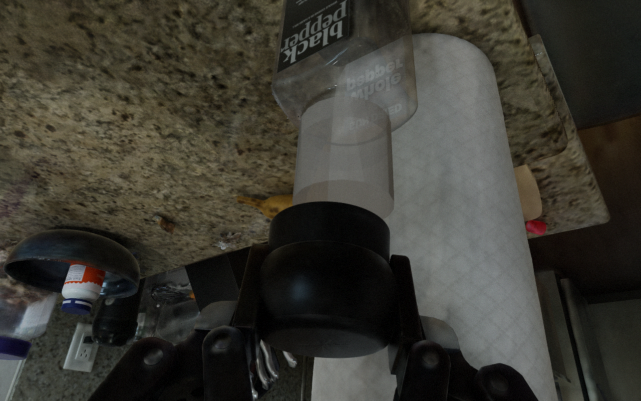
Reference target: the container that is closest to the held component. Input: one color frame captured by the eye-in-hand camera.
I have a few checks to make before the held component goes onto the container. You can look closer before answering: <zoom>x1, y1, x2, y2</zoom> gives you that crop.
<zoom>200, 101, 500, 401</zoom>
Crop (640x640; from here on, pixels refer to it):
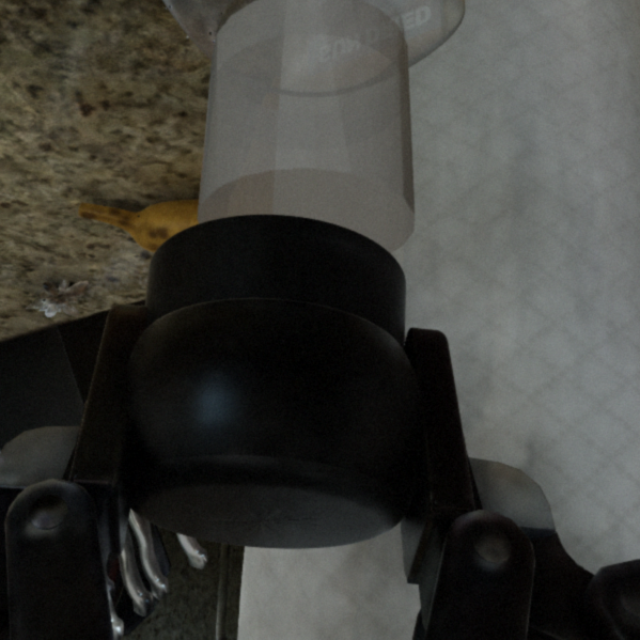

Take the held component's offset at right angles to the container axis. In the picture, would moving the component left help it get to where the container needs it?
No

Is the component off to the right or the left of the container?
It's off to the left.

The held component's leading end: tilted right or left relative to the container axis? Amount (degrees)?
1 degree right

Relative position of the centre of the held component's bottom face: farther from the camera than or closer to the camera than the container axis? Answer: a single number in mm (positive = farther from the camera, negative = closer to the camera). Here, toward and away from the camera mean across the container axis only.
0

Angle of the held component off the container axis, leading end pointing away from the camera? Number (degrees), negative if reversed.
4

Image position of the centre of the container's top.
x=305, y=225

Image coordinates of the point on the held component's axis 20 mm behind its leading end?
x=270, y=384

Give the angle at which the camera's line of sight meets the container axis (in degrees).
62

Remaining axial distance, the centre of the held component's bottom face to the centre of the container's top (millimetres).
13 mm

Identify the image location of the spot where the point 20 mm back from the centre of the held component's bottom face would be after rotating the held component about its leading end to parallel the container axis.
x=272, y=387

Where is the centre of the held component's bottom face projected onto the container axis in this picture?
x=304, y=284

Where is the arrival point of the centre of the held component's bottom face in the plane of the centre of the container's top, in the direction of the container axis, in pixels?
x=278, y=224
